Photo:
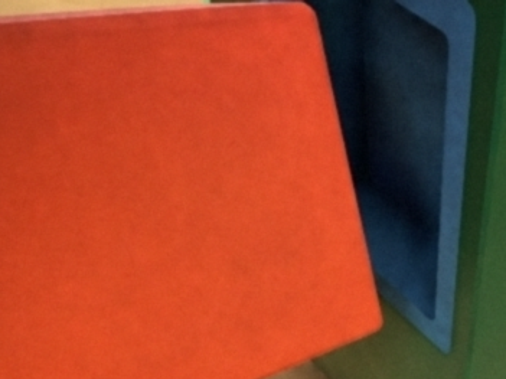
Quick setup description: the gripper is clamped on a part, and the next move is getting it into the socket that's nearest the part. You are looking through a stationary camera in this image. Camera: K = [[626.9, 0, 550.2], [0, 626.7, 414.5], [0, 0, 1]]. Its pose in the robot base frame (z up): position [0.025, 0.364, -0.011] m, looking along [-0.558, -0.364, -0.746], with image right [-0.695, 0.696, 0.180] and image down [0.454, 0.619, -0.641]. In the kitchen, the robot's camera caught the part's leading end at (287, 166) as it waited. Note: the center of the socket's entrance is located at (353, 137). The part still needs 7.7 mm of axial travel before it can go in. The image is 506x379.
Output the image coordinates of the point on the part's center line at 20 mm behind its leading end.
(133, 201)
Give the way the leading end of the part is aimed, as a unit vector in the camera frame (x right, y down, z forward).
[0.69, -0.44, 0.57]
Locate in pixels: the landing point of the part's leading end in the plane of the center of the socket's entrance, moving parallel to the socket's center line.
(336, 154)
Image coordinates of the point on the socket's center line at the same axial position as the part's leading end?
(302, 149)
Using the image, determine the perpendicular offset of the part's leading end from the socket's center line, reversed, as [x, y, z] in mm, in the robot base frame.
[0.0, 4.6, 4.7]
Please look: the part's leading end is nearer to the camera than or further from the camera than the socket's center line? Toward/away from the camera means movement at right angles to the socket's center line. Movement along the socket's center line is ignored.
further
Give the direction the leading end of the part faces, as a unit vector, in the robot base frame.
[-1.00, 0.00, -0.02]
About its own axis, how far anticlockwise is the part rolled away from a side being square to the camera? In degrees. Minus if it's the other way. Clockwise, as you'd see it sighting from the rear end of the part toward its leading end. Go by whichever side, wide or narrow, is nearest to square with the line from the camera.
-13
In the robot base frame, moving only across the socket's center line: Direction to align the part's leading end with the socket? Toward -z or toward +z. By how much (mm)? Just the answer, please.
4.7 mm +z
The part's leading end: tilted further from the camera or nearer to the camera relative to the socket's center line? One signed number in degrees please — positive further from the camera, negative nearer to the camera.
0
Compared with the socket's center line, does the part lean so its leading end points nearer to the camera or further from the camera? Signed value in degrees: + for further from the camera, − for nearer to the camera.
0
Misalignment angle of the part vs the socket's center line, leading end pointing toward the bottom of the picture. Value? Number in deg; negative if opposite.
1
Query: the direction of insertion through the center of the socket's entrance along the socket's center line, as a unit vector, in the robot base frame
[-1.00, 0.00, 0.00]
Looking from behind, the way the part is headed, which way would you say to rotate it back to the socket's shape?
Clockwise.
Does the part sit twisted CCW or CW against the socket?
It sits twisted 19° CCW.
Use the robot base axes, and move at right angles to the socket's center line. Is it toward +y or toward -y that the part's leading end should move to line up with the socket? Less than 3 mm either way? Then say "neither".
+y
